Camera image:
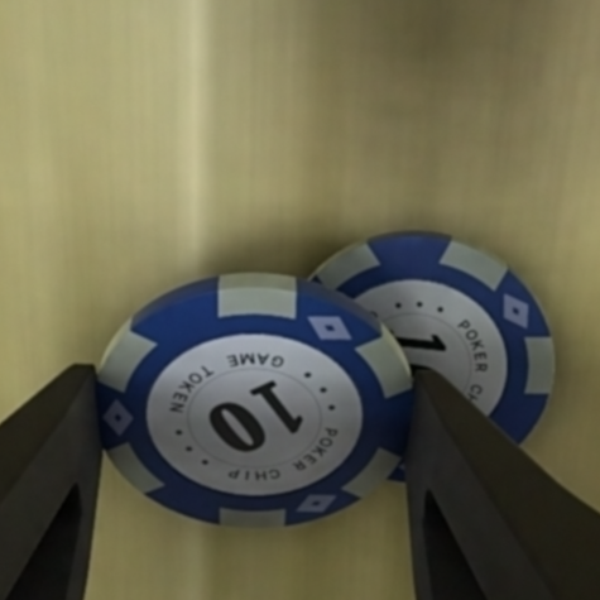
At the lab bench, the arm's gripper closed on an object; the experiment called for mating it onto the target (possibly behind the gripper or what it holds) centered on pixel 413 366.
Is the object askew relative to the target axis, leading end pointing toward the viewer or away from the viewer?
Toward
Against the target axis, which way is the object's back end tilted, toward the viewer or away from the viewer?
Away
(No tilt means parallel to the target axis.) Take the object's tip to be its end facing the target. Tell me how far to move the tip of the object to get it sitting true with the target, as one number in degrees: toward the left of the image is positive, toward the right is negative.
-13°
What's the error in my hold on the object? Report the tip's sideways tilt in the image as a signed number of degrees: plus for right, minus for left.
-13°
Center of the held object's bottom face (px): (255, 402)
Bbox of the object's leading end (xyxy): [97, 271, 411, 511]
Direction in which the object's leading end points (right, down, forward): [0.00, -0.56, 0.83]
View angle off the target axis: 24°
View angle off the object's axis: 42°
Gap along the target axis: 22.5 mm
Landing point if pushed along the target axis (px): (285, 336)
